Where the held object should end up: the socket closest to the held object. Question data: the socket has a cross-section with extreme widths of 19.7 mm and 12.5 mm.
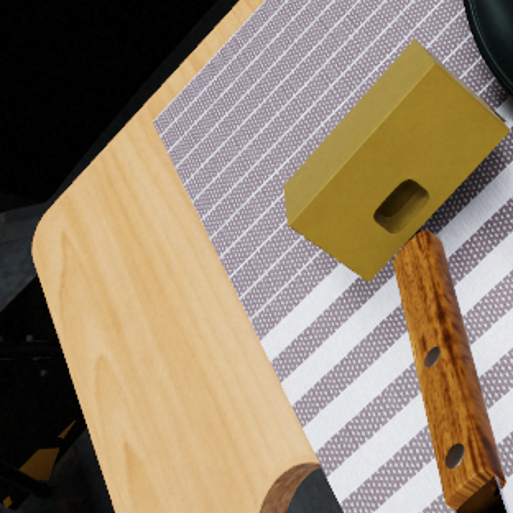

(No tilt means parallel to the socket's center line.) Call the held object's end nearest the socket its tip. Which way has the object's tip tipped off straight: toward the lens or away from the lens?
Toward the lens, by 4.9°.
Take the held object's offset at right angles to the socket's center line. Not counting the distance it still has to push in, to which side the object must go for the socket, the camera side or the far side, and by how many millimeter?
To the camera side, 7 mm.
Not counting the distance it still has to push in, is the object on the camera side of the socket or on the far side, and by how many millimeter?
On the far side, 7 mm.
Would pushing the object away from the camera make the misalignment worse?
Yes
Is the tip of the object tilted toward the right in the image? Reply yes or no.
yes
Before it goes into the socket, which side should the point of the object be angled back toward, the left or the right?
It should be angled back toward the left.
